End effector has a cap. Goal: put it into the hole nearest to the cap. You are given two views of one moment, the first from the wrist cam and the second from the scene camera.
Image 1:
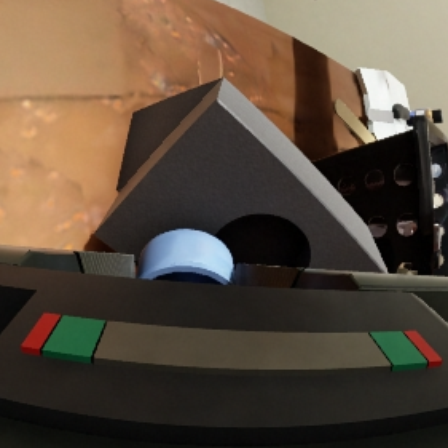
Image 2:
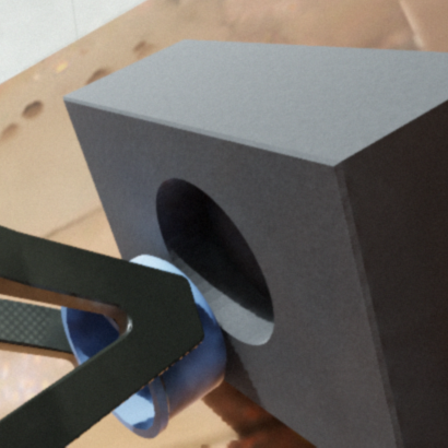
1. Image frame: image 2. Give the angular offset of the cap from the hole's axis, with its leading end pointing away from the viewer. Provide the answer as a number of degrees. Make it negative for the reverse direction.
7

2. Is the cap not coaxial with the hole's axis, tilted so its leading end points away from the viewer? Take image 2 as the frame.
Yes

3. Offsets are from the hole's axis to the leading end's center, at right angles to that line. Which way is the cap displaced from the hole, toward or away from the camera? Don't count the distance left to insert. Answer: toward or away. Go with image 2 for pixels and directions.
away

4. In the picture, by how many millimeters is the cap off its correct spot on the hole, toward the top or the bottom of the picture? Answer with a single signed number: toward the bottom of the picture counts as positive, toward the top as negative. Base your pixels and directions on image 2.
+6 mm

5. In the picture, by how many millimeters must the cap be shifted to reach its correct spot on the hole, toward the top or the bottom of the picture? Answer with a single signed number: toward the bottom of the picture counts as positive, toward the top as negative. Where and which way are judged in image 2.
-6 mm
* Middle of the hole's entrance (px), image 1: (259, 258)
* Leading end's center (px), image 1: (185, 264)
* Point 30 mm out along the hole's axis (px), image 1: (260, 326)
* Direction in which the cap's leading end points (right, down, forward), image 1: [0.02, -0.59, 0.81]
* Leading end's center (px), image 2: (180, 317)
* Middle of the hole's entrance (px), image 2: (210, 262)
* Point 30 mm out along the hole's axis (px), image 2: (76, 342)
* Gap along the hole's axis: 2 mm
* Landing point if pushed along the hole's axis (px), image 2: (189, 312)
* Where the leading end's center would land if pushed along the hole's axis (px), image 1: (186, 260)

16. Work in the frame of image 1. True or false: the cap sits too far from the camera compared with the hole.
True

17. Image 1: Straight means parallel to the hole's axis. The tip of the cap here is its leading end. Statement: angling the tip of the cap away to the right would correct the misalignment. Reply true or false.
true

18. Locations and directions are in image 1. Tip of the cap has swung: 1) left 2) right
1

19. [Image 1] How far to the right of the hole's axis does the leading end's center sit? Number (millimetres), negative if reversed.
-25
